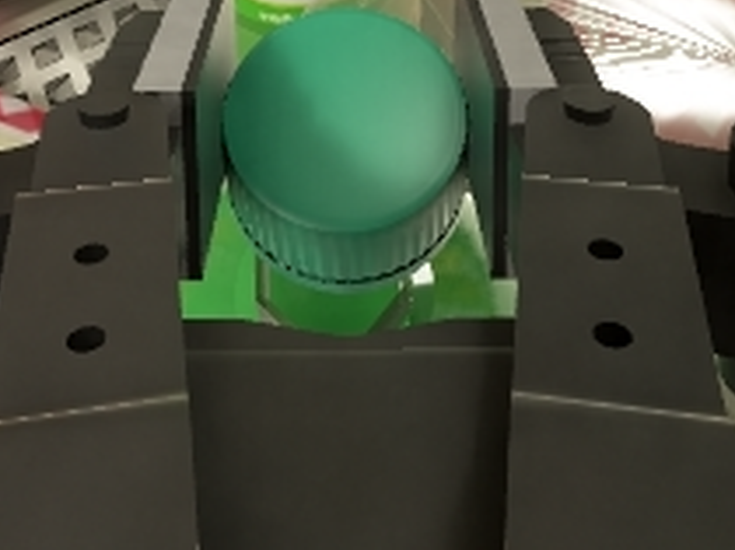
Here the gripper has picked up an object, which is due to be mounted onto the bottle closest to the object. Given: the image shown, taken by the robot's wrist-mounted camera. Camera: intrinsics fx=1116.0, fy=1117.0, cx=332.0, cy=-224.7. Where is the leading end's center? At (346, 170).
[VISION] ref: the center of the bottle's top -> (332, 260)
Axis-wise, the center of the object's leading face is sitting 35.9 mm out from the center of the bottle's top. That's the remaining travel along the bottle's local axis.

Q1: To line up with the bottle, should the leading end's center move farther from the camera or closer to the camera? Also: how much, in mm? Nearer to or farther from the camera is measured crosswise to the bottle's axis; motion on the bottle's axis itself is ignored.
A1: Closer, 0.1 mm
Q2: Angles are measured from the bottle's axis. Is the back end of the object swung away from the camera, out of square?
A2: Yes
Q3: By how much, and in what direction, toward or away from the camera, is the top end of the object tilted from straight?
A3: 4° away from the camera
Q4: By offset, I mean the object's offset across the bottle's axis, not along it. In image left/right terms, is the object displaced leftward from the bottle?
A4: No
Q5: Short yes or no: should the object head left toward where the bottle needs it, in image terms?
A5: Yes
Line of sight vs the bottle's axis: 17°
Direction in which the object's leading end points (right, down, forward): [0.02, 0.71, 0.71]
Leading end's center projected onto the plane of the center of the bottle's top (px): (349, 258)
